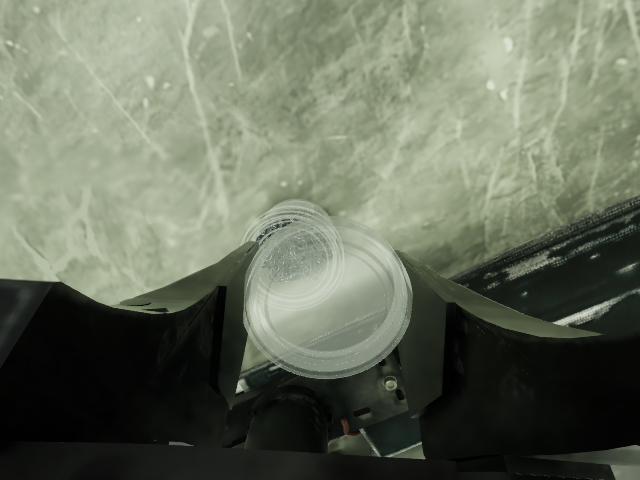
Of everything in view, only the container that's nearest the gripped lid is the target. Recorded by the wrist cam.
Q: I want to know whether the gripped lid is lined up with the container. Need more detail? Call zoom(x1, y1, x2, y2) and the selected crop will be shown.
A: zoom(200, 130, 480, 410)
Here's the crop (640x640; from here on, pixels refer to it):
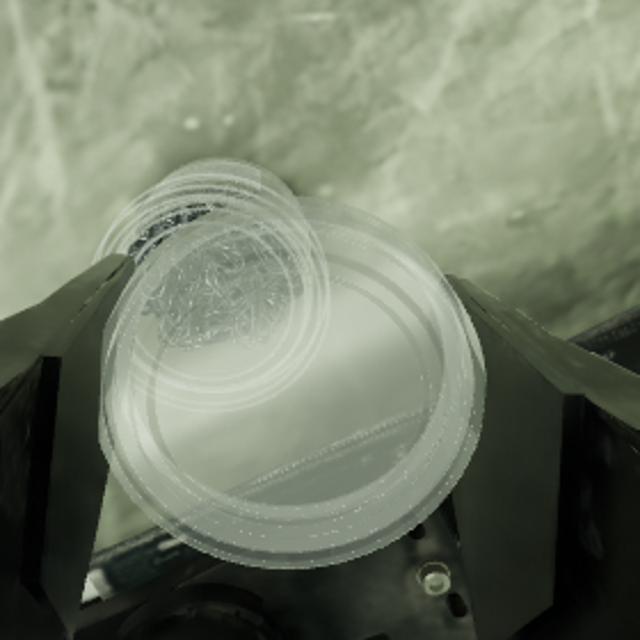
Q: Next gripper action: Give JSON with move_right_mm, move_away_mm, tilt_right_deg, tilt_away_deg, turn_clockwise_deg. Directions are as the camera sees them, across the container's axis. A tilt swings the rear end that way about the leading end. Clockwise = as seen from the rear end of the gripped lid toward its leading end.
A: {"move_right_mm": -16.6, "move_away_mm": 14.3, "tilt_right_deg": 0, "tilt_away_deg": 0, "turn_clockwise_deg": 0}
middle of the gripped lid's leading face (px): [287, 370]
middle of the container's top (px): [208, 304]
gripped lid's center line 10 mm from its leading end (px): [288, 400]
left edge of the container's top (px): [107, 294]
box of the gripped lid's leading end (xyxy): [106, 195, 467, 523]
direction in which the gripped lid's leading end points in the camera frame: [0.00, -0.30, 0.95]
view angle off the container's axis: 22°
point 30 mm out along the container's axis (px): [196, 358]
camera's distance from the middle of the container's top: 19.0 cm
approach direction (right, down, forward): [0.00, -0.30, 0.95]
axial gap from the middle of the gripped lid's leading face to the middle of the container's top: 60.7 mm
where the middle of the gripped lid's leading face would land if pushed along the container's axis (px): [283, 255]
